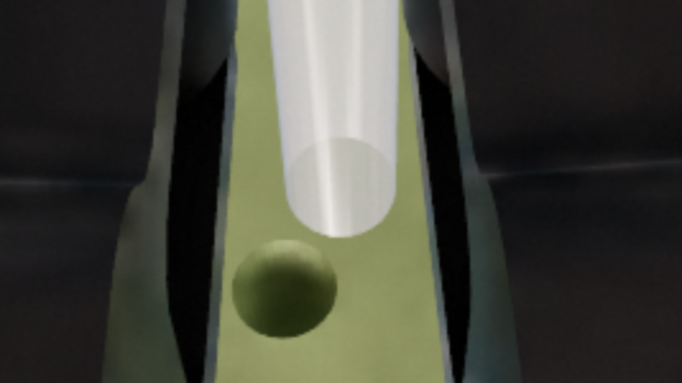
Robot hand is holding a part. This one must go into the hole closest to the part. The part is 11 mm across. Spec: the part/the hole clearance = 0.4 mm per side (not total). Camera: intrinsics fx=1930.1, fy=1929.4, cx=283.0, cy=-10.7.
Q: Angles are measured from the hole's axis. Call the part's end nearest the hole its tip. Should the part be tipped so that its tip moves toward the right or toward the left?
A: Its tip should move toward the right.
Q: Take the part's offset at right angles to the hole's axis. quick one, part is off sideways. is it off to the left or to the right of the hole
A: to the right
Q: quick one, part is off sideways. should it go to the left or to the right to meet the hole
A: to the left
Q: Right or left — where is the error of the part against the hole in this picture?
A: Right
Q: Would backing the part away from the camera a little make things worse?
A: No
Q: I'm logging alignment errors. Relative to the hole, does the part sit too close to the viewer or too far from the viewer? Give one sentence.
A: It sits too close to the viewer.
